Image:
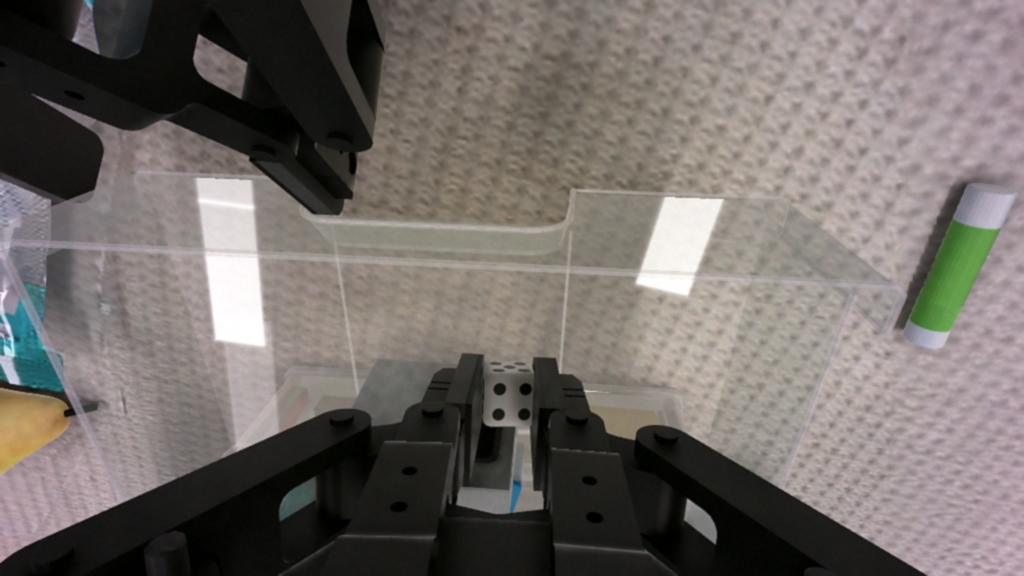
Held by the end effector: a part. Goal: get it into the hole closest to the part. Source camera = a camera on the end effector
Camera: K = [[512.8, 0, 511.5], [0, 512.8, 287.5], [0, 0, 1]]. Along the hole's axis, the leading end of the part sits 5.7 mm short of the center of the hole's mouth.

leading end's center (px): x=506, y=418
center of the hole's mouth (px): x=462, y=430
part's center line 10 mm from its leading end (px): x=508, y=386
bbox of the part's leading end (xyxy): [479, 409, 537, 428]
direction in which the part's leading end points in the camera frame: [-0.05, 0.99, 0.12]
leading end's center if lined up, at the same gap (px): x=461, y=416
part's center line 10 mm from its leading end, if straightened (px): x=507, y=392

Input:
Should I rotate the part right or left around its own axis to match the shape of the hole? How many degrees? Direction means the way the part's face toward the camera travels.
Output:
12° left

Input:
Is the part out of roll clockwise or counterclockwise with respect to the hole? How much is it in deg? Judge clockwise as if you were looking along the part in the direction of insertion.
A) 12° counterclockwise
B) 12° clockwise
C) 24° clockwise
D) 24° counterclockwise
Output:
A

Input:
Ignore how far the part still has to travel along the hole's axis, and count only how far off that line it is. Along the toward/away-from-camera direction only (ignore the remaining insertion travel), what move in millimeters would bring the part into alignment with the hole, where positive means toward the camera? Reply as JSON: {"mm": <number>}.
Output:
{"mm": -1.1}

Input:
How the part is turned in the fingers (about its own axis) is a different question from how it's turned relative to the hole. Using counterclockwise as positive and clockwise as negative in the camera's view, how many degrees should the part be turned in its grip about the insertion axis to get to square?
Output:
-9°

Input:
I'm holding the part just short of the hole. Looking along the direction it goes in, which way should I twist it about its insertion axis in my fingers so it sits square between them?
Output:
Clockwise

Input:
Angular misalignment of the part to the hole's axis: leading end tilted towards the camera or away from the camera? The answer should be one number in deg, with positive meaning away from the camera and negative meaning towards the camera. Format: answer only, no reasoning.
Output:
-21

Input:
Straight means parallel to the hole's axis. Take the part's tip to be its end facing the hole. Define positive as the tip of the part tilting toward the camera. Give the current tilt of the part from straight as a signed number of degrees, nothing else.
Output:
21

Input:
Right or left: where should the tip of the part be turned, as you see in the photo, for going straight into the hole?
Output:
right

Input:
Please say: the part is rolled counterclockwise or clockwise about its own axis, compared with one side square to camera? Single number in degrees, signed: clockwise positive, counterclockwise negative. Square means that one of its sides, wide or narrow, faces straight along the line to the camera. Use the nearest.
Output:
-9
